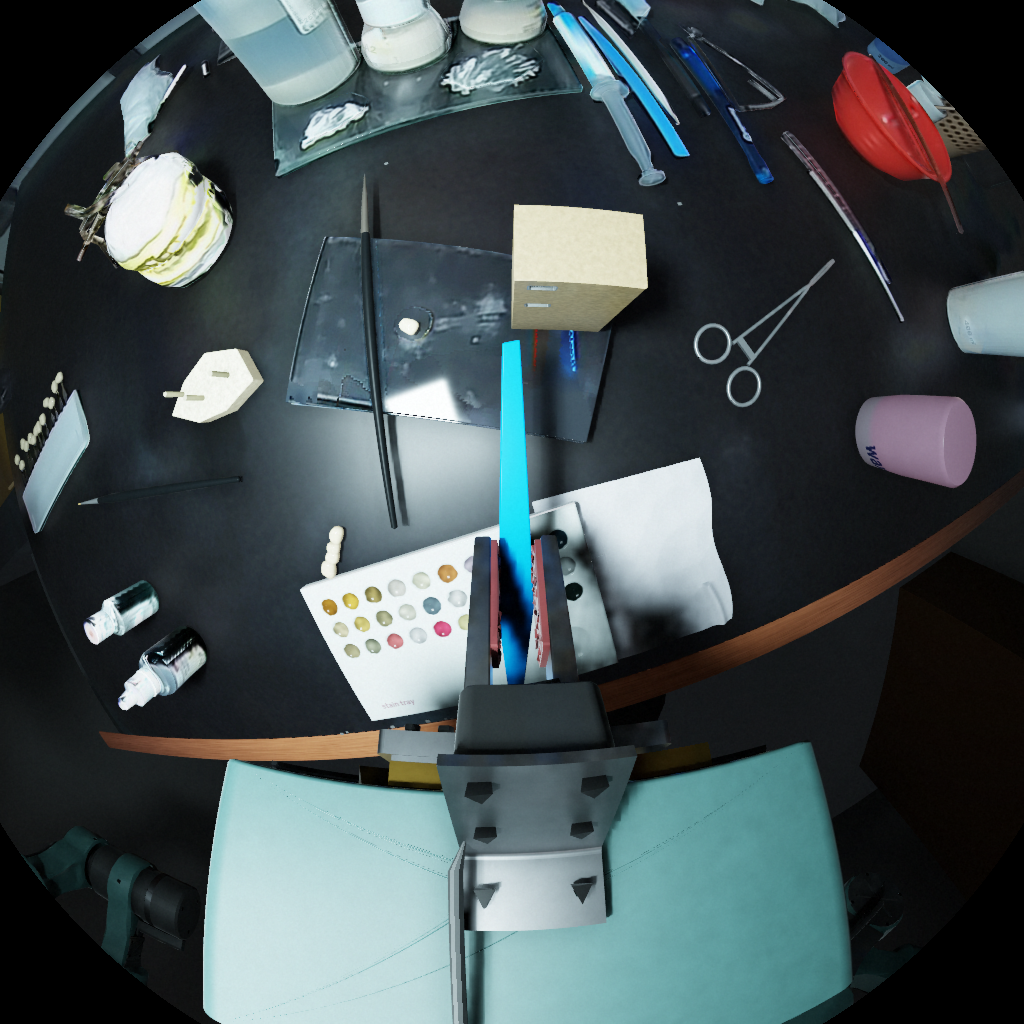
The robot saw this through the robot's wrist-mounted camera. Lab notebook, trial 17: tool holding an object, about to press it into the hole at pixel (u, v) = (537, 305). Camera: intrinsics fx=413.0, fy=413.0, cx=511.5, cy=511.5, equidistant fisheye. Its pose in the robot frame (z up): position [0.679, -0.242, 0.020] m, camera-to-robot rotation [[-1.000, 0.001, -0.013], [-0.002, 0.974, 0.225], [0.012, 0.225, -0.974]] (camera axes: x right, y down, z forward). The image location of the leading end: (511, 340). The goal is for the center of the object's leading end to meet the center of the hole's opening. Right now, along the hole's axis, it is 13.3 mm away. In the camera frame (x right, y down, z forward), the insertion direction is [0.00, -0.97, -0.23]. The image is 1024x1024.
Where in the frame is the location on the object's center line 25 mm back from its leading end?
(512, 413)
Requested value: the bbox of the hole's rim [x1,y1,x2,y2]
[525, 303, 549, 307]
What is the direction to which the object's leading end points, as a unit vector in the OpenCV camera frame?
[-0.02, -0.98, -0.22]
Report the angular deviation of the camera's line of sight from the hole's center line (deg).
74
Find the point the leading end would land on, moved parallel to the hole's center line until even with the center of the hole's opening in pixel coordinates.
(511, 303)
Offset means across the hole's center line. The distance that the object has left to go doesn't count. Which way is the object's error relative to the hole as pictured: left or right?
Left
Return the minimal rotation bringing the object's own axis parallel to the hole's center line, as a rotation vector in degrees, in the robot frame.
[-1, 0, -1]
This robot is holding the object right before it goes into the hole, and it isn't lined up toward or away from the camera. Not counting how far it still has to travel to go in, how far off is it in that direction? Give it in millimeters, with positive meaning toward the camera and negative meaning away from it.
+2.0 mm
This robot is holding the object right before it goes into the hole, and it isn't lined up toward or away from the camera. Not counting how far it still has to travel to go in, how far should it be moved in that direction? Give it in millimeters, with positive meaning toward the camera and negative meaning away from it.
-2.0 mm
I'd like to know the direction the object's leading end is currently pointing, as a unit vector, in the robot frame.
[0.02, -1.00, -0.01]
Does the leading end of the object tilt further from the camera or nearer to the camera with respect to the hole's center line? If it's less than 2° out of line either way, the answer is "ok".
ok
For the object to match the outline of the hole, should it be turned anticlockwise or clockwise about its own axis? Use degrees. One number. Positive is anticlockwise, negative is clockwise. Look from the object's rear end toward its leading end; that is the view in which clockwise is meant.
0
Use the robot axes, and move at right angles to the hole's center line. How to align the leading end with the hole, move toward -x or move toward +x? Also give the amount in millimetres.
9.1 mm -x
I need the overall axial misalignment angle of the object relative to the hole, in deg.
1
